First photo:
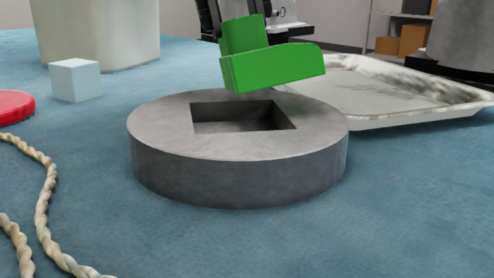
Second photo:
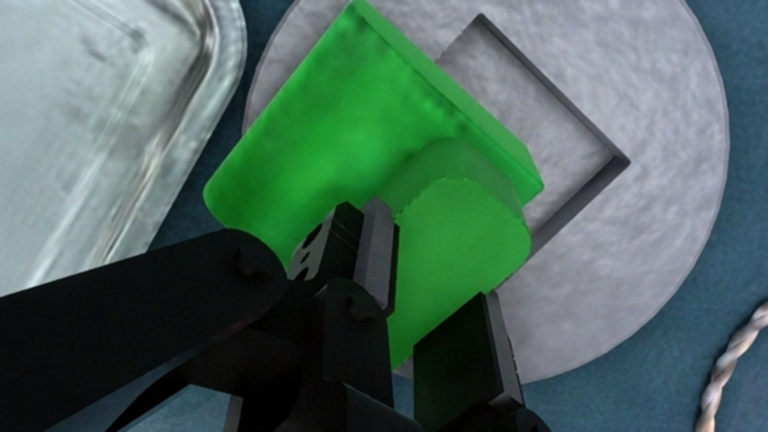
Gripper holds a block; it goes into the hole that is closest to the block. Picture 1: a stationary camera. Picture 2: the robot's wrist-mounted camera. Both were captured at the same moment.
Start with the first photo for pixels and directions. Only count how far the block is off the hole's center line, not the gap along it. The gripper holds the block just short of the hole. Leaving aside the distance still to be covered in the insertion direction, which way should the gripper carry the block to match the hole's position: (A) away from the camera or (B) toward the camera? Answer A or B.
B

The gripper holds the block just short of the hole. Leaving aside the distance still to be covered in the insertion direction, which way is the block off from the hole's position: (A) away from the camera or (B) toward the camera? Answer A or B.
A

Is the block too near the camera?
No

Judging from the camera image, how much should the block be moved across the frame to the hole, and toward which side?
23.7 mm toward the left

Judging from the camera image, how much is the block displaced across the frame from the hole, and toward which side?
23.7 mm toward the right

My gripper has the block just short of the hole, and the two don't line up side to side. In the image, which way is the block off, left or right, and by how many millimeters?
Right, 23.7 mm

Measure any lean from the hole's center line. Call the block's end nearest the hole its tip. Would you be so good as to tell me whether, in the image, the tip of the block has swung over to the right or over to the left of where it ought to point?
It has swung 13° over to the right.

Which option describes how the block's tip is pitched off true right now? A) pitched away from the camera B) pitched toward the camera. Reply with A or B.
B

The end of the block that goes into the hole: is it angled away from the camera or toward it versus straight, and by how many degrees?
Toward the camera, 9°
